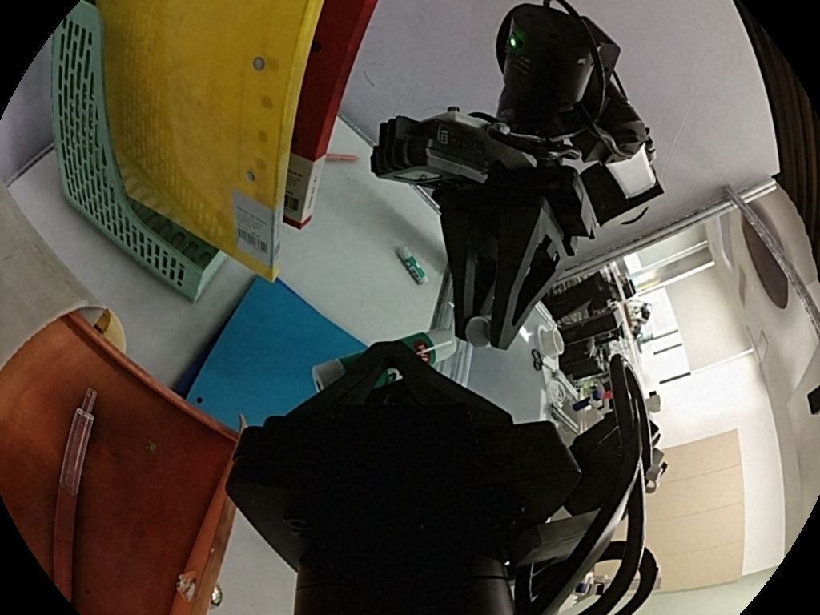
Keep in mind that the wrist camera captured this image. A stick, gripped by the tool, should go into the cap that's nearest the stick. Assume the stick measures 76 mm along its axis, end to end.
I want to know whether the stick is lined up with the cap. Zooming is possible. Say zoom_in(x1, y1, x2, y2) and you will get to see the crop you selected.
zoom_in(390, 290, 500, 400)
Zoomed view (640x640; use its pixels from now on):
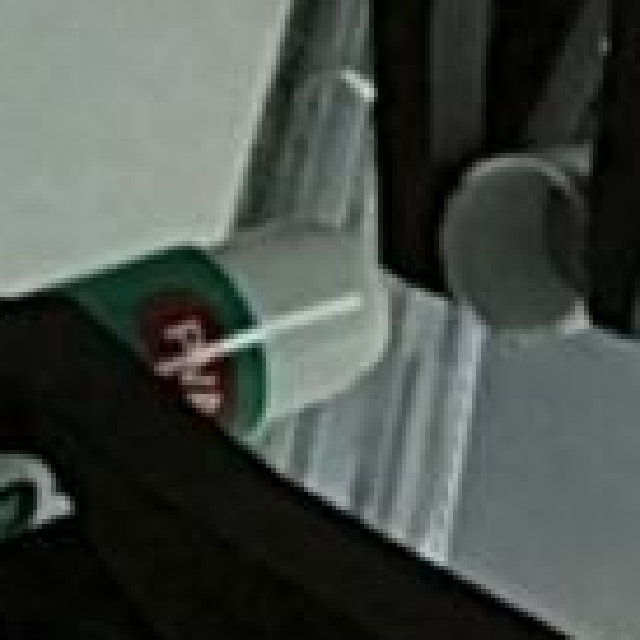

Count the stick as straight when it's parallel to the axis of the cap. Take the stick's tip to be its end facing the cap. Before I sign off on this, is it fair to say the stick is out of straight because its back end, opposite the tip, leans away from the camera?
Yes

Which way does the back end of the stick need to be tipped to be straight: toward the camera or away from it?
The back end needs to be tipped toward the camera.

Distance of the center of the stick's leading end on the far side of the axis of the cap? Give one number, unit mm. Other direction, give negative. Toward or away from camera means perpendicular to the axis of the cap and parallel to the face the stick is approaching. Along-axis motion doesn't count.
8

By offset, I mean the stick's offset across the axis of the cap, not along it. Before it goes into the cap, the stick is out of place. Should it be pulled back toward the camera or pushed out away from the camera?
Pulled back

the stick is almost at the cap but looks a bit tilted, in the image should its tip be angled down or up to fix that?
its tip should be angled down.
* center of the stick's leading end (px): [338, 295]
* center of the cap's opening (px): [517, 249]
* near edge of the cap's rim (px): [589, 232]
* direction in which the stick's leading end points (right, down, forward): [0.83, -0.23, 0.51]
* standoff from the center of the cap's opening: 20 mm
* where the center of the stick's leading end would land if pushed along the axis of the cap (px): [458, 268]
